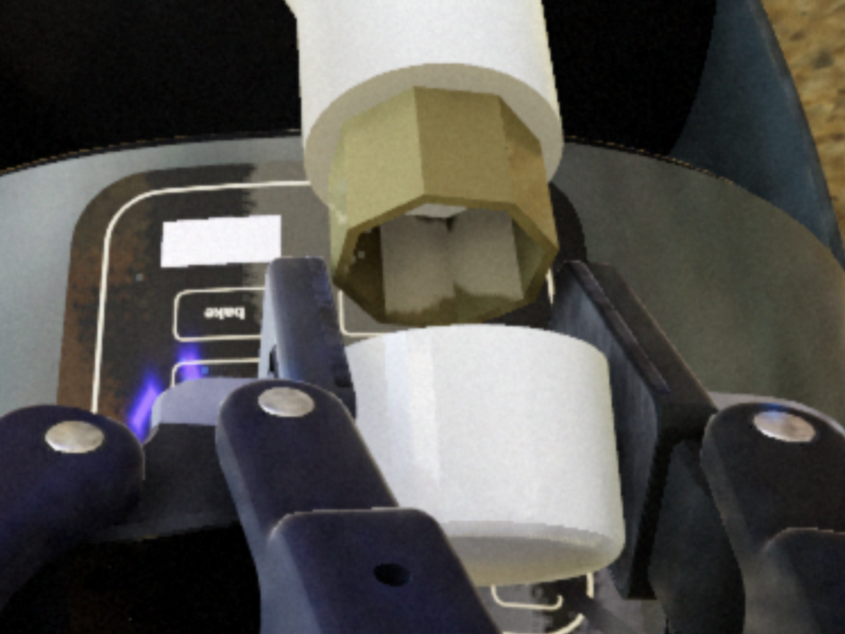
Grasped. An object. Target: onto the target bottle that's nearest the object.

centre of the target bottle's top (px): (443, 265)
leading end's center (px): (457, 375)
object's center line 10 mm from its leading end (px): (464, 466)
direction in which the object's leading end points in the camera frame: [0.04, -0.90, 0.43]
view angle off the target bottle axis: 51.4°
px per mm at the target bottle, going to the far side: 5.5
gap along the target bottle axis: 13 mm
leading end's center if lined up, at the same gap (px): (453, 361)
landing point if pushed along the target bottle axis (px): (447, 280)
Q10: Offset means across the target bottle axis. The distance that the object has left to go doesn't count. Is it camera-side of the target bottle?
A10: No.
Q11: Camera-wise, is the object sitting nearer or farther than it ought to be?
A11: farther
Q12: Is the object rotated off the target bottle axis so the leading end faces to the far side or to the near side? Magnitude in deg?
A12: 15.4° to the near side
